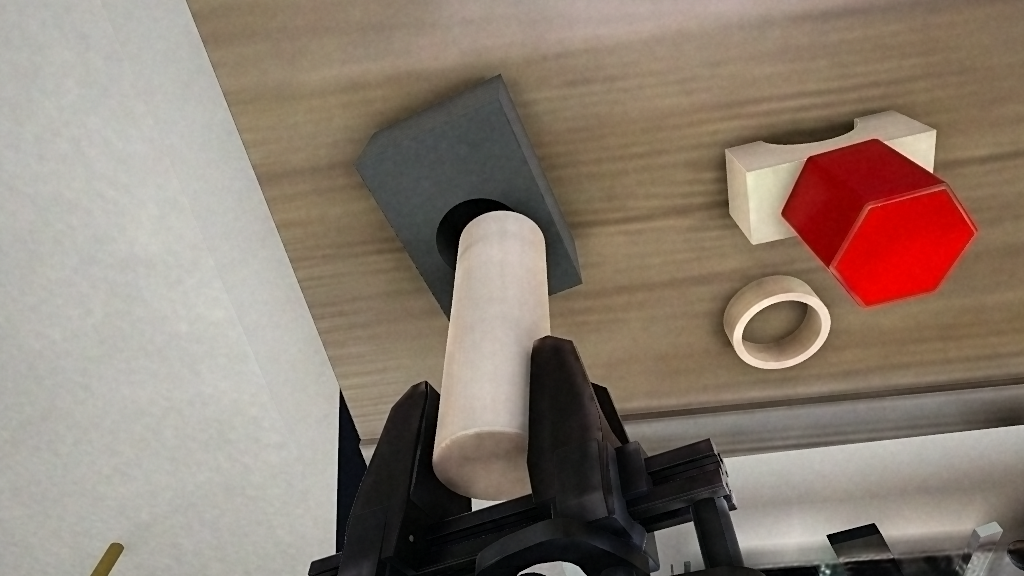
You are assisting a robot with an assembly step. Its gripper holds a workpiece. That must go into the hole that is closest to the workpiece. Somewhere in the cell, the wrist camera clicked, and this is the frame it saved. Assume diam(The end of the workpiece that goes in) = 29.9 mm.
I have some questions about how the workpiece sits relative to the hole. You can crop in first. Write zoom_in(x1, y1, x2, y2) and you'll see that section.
zoom_in(270, 70, 760, 560)
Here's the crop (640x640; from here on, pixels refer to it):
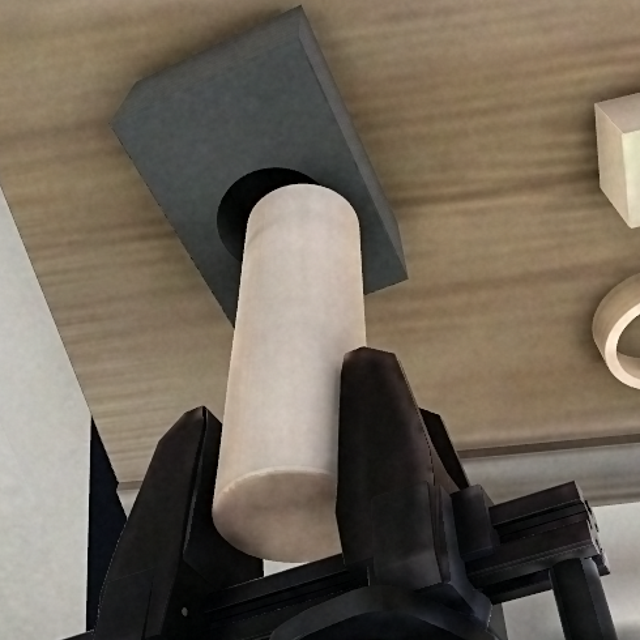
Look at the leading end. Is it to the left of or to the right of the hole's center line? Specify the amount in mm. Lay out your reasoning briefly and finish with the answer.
Leading end at [303, 229], hole at [276, 222]
Gap along the axis ≈ 3.0 mm
Pushed straight in, it lands at [303, 224]
Its miss has a component of 27.1 px to the right
Scale that way ≈ 3.74 px/mm
Offset = 27.1 / 3.74 = 7.2 mm
Answer: right, 7.2 mm
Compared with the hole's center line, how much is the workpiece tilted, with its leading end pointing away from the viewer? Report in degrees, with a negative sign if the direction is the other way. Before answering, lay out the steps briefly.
If it were straight, the workpiece would be seen about 27° from end-on
It's seen about 36° from end-on
Its back end leans 36 - 27 = 9° away from the viewer, so its leading end points toward the viewer
Answer: -9
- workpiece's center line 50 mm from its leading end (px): [296, 365]
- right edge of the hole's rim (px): [336, 226]
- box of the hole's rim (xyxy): [217, 168, 335, 273]
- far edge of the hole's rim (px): [273, 274]
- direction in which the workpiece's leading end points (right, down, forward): [0.02, -0.64, 0.77]
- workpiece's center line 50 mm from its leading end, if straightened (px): [300, 338]
